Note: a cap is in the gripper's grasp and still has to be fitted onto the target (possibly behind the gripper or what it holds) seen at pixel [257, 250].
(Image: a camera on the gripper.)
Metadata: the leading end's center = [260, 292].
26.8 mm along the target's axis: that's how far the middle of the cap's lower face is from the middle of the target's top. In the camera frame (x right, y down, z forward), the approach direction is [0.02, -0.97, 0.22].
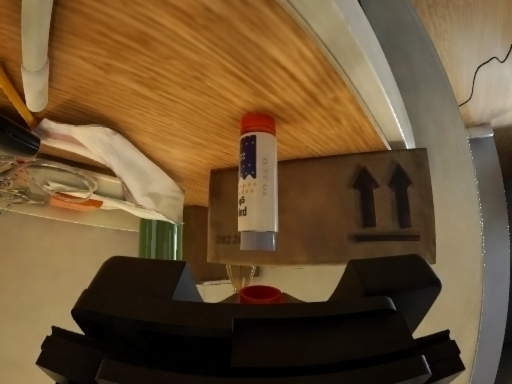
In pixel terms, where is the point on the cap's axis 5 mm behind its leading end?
[260, 299]
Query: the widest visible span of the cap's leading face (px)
43
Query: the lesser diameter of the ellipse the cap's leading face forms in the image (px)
15
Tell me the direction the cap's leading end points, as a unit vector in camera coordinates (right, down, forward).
[0.02, -1.00, 0.02]
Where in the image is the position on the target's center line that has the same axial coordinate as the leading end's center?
[256, 292]
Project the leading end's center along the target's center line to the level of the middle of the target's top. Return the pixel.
[261, 250]
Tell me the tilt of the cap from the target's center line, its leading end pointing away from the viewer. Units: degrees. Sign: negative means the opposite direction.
-12
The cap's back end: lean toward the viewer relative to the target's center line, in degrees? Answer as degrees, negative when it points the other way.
-12
